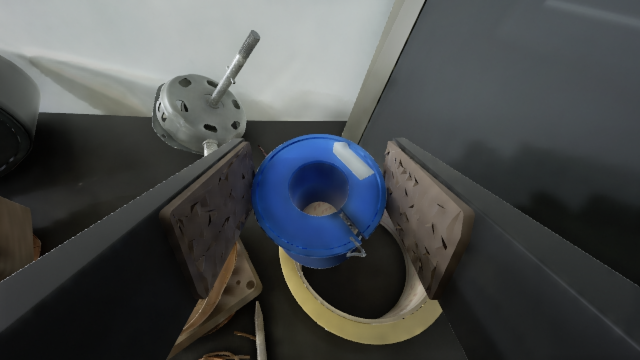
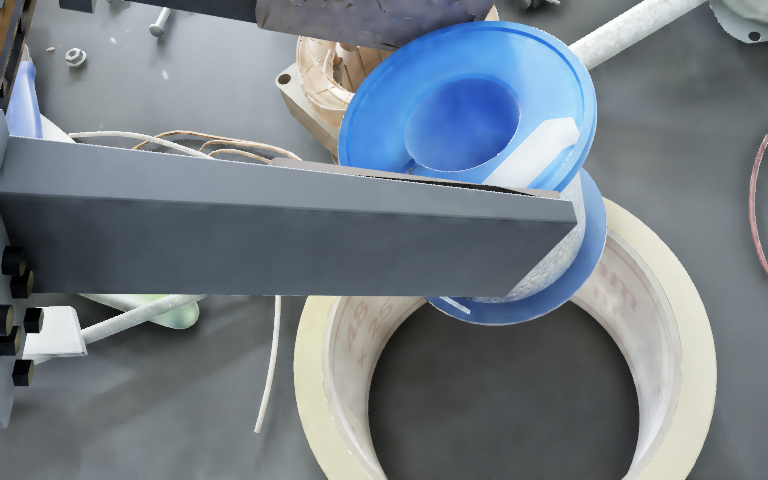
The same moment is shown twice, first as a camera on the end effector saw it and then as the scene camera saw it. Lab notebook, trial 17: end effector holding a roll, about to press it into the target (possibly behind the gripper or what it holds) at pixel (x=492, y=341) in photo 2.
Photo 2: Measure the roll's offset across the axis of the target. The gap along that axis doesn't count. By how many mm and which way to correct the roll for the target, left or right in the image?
4.2 mm left

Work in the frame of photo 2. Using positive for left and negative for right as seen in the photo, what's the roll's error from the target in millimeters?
-4.2 mm

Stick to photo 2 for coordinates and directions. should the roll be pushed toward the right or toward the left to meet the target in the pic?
toward the left

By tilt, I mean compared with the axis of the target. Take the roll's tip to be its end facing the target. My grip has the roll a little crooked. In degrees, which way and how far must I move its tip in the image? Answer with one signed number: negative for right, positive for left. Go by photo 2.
8°

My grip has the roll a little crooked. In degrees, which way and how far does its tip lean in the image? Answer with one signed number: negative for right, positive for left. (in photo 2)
-8°

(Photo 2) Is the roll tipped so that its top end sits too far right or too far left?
left

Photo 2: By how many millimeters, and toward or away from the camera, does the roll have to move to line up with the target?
25.5 mm toward the camera.

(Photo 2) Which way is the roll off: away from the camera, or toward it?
away
